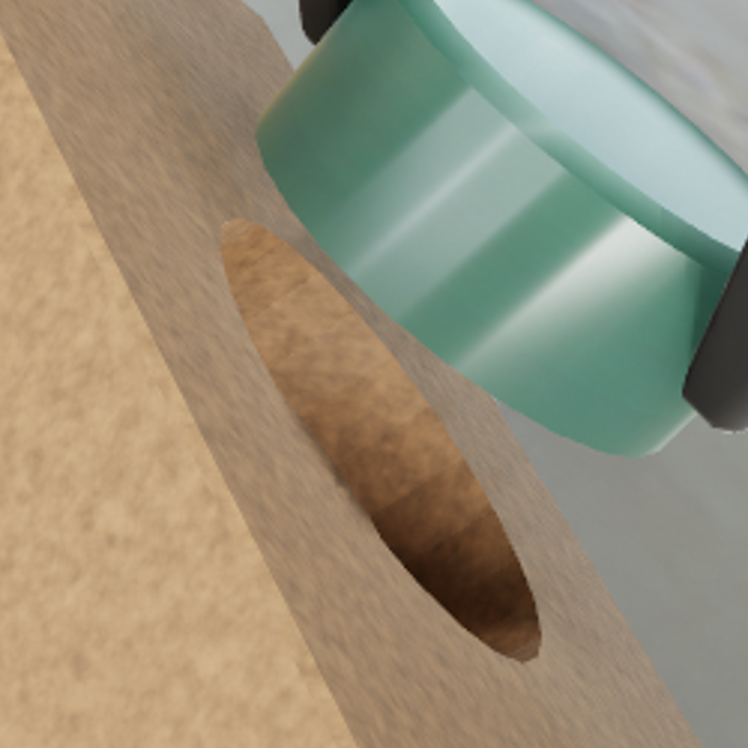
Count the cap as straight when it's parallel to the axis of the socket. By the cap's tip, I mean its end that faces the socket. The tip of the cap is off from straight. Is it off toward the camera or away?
away

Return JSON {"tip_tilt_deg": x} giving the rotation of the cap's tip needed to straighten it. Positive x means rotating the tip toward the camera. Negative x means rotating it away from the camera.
{"tip_tilt_deg": 8}

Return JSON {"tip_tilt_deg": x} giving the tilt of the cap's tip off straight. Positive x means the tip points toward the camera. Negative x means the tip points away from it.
{"tip_tilt_deg": -8}

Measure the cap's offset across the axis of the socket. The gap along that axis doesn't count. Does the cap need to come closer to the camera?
No.

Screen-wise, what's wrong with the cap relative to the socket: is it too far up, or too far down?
It's too far up on the screen.

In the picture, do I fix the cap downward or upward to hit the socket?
Fix it downward in the picture.

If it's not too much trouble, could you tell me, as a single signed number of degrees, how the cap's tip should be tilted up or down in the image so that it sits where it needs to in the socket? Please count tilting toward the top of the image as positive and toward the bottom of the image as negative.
+13°
